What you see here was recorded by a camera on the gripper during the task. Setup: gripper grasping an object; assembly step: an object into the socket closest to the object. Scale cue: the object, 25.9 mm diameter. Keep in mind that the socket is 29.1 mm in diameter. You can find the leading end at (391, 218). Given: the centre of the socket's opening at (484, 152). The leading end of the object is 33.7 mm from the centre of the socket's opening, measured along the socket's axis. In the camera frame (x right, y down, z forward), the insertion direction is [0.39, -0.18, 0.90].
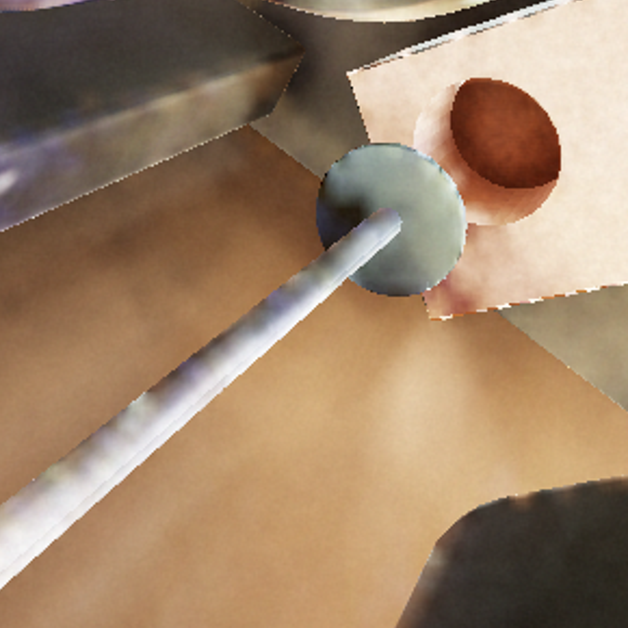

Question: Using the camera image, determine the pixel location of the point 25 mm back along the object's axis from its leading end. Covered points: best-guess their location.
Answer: (332, 267)
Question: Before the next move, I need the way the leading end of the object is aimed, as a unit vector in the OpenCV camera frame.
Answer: [0.40, -0.17, 0.90]
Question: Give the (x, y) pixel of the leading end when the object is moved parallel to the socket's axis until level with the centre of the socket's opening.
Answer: (447, 169)
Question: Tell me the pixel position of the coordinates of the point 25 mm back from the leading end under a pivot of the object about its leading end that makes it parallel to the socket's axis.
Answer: (333, 268)
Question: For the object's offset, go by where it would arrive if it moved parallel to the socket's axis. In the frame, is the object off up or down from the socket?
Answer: down
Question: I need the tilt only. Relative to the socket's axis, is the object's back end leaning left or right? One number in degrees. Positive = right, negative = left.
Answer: 0
